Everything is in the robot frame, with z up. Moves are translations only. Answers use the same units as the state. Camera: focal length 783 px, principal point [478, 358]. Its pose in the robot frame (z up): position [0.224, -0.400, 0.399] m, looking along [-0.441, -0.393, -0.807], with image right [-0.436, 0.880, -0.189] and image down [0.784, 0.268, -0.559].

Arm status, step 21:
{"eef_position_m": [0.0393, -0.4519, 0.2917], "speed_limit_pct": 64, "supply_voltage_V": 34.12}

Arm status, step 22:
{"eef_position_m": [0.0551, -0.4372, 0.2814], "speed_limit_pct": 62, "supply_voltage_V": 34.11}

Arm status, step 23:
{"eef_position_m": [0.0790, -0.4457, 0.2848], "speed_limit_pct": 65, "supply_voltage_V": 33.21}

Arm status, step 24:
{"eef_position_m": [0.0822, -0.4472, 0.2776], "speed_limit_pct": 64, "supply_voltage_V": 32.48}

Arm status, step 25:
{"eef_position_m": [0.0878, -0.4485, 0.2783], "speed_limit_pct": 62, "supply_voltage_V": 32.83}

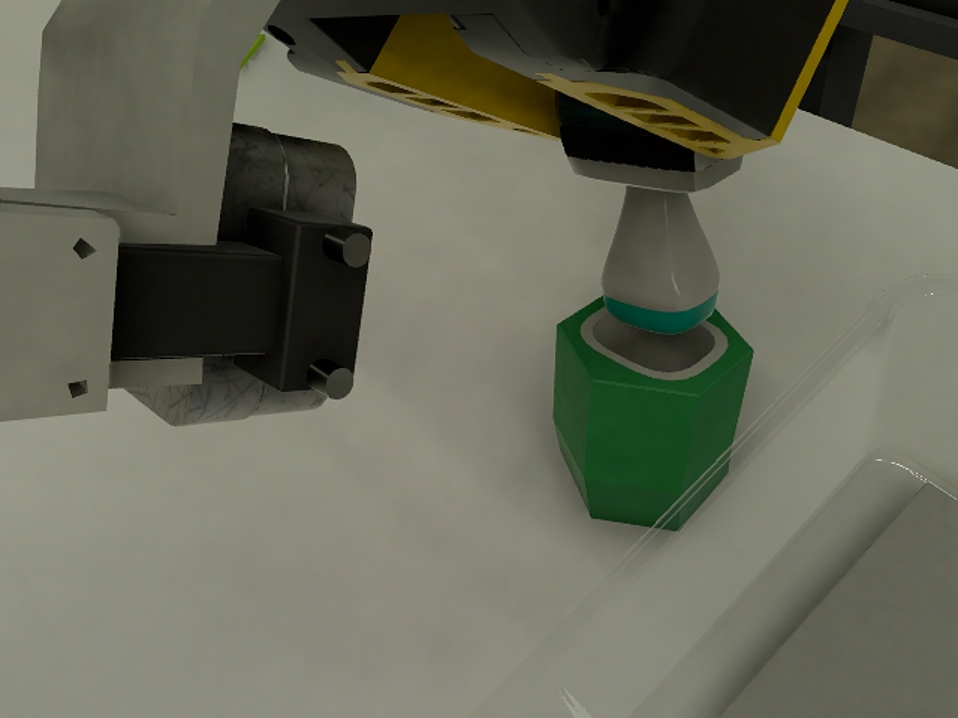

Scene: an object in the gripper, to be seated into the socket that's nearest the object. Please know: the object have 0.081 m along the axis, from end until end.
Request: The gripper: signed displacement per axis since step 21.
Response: [0.0485, 0.0034, -0.0134]
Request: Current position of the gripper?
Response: [0.0878, -0.4485, 0.2783]
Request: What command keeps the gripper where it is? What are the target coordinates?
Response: [0.0878, -0.4485, 0.2783]
